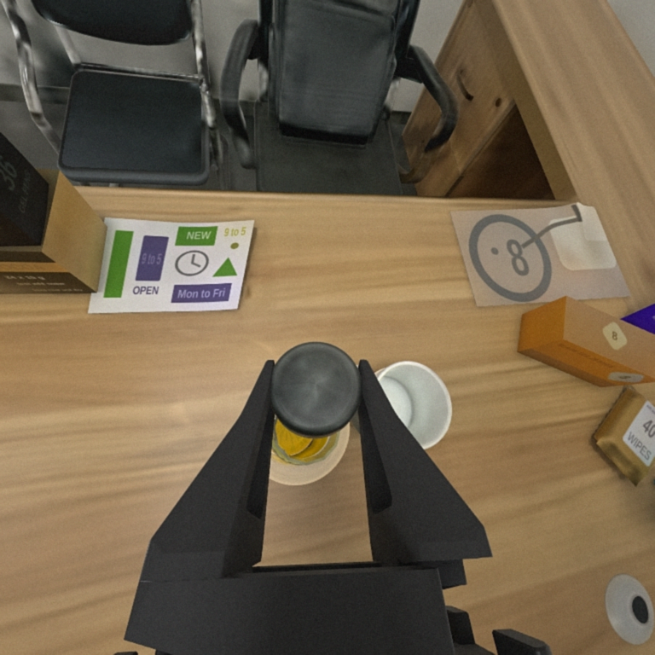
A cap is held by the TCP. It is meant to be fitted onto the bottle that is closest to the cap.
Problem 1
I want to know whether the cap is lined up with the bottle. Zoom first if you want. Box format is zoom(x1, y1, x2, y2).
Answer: zoom(180, 330, 380, 530)
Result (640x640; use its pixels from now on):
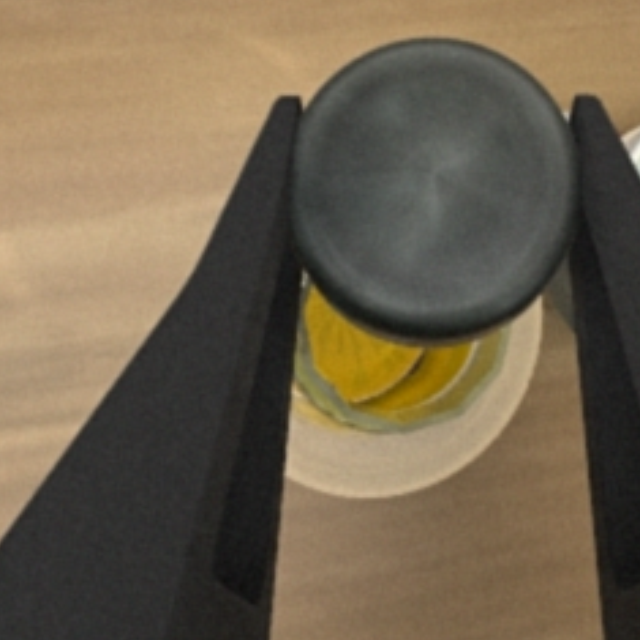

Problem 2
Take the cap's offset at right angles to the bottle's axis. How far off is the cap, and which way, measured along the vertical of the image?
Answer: 16.3 mm toward the top

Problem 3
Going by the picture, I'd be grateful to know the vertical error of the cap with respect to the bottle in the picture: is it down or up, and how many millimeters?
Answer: Up, 16.3 mm

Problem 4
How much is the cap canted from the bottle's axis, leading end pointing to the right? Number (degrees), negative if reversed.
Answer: 7.7

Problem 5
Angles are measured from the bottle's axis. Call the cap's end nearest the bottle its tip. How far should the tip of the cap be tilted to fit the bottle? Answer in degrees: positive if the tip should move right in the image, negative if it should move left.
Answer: -7.7°

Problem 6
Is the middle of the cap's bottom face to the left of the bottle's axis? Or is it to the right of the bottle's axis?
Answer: right

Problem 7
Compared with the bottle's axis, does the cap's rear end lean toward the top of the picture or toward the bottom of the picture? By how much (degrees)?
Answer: 6.6 degrees up

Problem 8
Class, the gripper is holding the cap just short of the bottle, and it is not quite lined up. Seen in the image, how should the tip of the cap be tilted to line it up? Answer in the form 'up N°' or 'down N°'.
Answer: up 6.6°
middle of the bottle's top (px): [406, 312]
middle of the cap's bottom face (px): [432, 200]
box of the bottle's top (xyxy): [297, 202, 513, 432]
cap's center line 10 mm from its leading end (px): [432, 185]
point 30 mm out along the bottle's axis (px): [433, 317]
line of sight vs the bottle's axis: 6.8 degrees
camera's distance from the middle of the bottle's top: 16.2 cm
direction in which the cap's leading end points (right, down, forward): [-0.05, 0.41, 0.91]

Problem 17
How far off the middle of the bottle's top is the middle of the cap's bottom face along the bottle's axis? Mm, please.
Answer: Can't tell exactly from nearly end-on: roughly 9 to 26 mm. A look from the side would help.
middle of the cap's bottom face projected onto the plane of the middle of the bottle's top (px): [417, 210]
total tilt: 10.1 degrees
